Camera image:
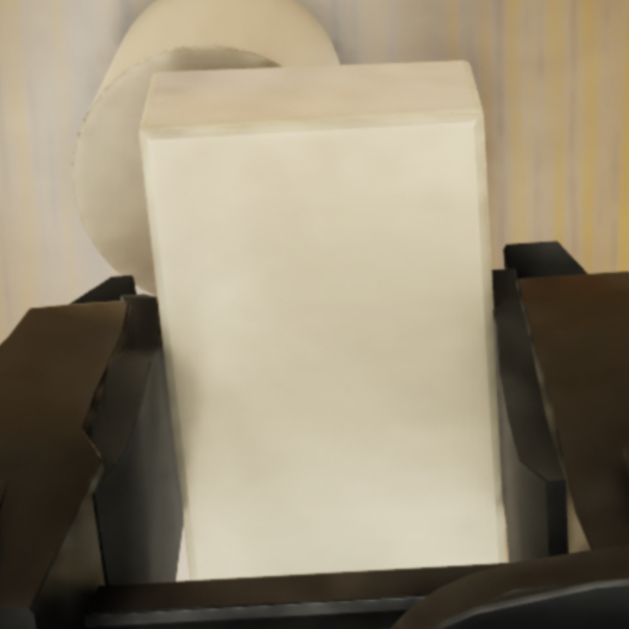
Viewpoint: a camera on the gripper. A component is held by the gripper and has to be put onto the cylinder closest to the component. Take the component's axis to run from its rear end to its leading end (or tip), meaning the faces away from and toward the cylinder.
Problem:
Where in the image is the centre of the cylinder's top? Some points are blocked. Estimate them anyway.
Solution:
(208, 180)
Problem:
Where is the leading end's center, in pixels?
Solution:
(334, 345)
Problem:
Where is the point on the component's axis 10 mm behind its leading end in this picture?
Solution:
(334, 400)
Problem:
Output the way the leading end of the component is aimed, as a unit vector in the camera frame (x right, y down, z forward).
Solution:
[0.03, -0.32, 0.95]
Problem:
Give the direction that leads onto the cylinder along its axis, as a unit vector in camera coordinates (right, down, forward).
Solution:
[0.02, -0.28, 0.96]
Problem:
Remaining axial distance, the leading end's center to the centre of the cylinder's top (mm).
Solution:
10.9 mm
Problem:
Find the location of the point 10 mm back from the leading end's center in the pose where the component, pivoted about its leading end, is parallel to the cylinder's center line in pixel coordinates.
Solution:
(335, 396)
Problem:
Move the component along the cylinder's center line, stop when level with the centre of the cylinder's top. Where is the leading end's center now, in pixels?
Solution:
(333, 297)
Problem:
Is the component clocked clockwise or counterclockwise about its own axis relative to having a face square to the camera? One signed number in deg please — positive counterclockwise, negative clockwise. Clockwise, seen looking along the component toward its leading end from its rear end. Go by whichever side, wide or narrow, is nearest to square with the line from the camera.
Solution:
4
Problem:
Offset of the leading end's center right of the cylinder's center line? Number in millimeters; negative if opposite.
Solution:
14.3
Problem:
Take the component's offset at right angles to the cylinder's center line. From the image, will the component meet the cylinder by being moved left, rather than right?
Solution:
Yes
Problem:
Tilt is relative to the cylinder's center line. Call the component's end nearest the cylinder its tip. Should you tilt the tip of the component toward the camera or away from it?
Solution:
away
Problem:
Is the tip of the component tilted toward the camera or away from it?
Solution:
toward
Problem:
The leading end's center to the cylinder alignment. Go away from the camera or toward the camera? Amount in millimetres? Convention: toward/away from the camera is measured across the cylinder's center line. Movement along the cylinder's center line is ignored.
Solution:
Toward, 12.5 mm
